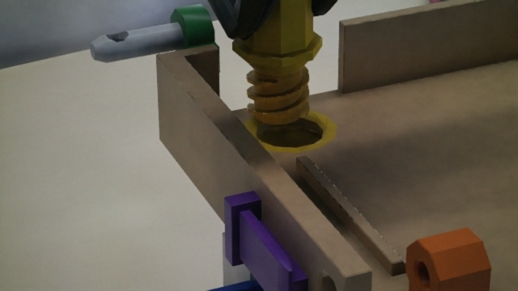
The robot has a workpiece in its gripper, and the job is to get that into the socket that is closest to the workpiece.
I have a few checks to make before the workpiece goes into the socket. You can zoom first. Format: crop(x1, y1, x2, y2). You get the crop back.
crop(160, 0, 390, 230)
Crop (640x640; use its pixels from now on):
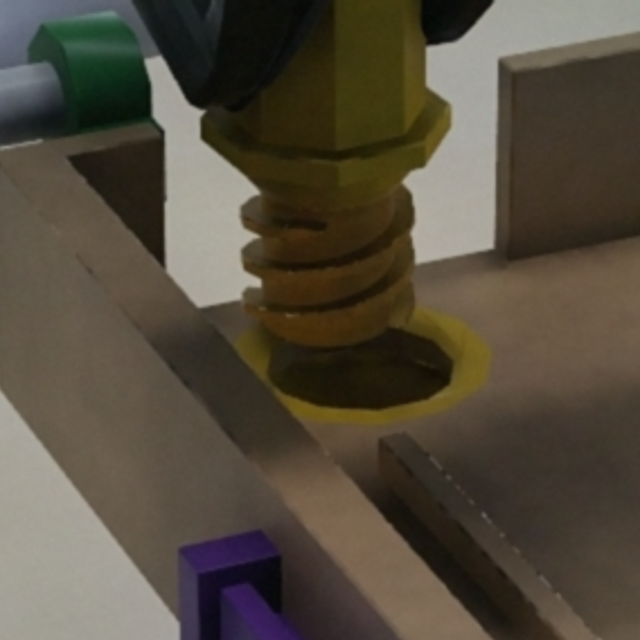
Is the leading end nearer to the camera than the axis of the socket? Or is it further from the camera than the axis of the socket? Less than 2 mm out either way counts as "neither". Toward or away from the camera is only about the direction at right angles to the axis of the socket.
Further
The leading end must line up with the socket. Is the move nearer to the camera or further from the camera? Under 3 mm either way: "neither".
Nearer
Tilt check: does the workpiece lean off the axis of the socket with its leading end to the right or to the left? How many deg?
1° right
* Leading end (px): [328, 317]
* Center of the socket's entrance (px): [360, 360]
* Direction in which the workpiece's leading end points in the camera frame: [0.02, 0.88, 0.48]
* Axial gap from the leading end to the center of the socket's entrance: 2.3 mm
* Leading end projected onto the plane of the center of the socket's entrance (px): [328, 335]
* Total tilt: 1°
